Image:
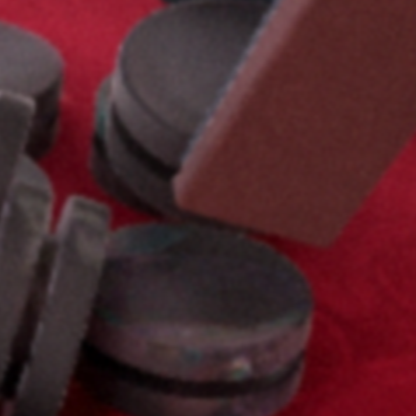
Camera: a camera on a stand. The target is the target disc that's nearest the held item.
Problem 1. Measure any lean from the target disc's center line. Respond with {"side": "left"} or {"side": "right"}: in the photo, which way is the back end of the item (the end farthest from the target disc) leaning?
{"side": "right"}
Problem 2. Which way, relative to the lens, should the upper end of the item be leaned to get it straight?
Away from the lens
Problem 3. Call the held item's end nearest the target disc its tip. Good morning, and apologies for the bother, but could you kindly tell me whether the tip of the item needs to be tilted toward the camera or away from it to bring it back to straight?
Toward
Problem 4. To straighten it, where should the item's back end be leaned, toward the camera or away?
It should be leaned away from the camera.
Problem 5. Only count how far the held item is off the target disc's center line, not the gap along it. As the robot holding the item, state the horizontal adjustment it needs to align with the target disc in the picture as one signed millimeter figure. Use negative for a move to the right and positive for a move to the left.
+2.3 mm
